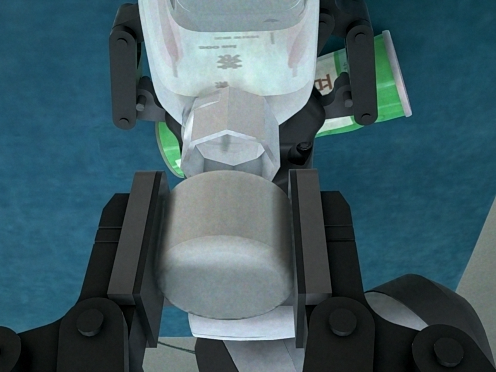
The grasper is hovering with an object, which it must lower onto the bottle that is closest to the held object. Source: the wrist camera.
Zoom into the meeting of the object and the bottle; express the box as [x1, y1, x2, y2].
[100, 80, 360, 340]
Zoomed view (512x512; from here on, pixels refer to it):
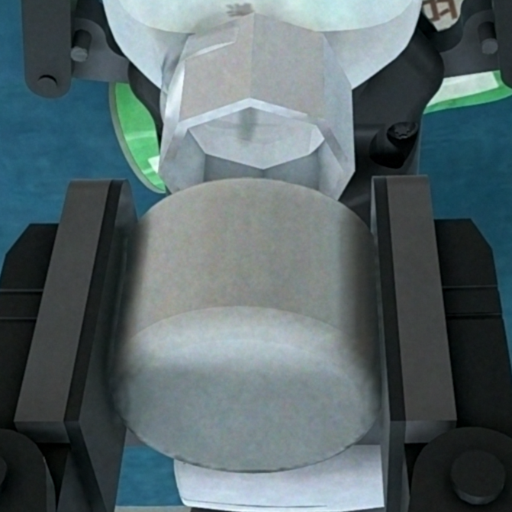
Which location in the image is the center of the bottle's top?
(255, 173)
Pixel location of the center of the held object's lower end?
(253, 266)
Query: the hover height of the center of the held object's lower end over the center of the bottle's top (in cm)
1.50 cm
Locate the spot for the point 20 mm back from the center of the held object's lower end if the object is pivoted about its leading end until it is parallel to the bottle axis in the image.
(247, 399)
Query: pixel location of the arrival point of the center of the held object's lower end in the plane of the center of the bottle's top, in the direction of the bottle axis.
(257, 181)
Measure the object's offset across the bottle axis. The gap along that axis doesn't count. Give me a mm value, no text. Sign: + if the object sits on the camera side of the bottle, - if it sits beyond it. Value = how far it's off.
-1.7
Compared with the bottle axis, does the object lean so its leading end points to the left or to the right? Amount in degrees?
right, 0.4°
